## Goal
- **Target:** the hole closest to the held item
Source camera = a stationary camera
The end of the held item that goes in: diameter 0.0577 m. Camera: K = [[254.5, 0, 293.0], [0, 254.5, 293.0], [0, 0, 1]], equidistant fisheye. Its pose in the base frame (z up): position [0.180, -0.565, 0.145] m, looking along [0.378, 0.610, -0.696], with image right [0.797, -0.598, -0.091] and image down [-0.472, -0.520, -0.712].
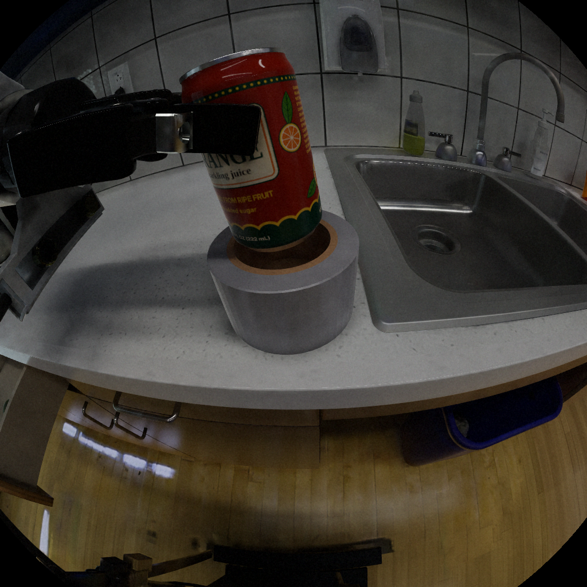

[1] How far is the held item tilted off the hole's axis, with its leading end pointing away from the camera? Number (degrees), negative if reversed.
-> 1
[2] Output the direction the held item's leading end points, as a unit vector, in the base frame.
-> [0.11, -0.05, -0.99]
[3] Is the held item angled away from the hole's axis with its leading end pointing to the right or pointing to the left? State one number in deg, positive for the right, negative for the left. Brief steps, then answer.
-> Leading end at (279, 229)
50 mm back along its center line: (258, 156)
If it were straight, that would be at (268, 153)
The difference has a component of 10.9 px to the left
At about 1.83 px/mm, that's 10.9 / 1.83 = 6.0 mm
Its upper end leans asin(6.0 / 50) = 7° that way, so its leading end points to the right
Answer: 7
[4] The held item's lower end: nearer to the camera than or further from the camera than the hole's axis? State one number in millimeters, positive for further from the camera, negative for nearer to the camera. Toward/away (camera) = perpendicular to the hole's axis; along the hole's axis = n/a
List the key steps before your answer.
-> Leading end at (279, 229), hole at (281, 238)
Gap along the axis ≈ 5.4 mm
Pushed straight in, it lands at (280, 236)
Its miss has a component of 2.3 px further from the camera
Scale that way ≈ 0.8 px/mm
Offset = 2.3 / 0.8 = 2.9 mm
Answer: 2.9
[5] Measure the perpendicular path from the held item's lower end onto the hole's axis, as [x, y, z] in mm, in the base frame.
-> [-1.2, -2.7, 0.0]
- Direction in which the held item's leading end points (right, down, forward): [0.21, 0.68, 0.70]
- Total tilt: 7°
